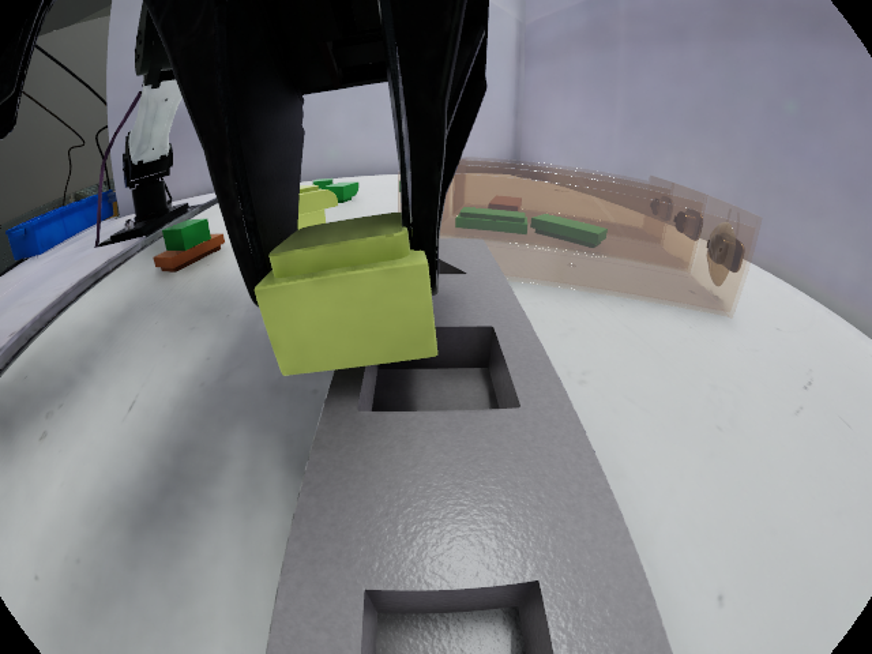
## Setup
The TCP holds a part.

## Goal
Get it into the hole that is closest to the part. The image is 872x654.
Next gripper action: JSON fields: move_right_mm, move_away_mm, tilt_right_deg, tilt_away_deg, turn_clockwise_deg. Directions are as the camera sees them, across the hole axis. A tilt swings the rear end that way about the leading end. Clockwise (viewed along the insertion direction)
{"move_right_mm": 16.8, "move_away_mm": -4.5, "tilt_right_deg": 6, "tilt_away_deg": -3, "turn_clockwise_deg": 4}
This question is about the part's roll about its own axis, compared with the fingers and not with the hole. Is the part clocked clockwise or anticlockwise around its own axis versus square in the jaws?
Anticlockwise
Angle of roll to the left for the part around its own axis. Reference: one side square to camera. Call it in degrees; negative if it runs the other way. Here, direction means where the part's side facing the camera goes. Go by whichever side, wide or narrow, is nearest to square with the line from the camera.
10
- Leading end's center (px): (362, 329)
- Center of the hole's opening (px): (436, 362)
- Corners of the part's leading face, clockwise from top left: (311, 311), (424, 295), (438, 356), (281, 376)
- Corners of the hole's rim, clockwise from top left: (373, 327), (493, 326), (521, 407), (356, 411)
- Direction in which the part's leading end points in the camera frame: [0.09, 0.88, 0.46]
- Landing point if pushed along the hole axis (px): (365, 354)
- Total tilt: 7°
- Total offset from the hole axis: 17 mm
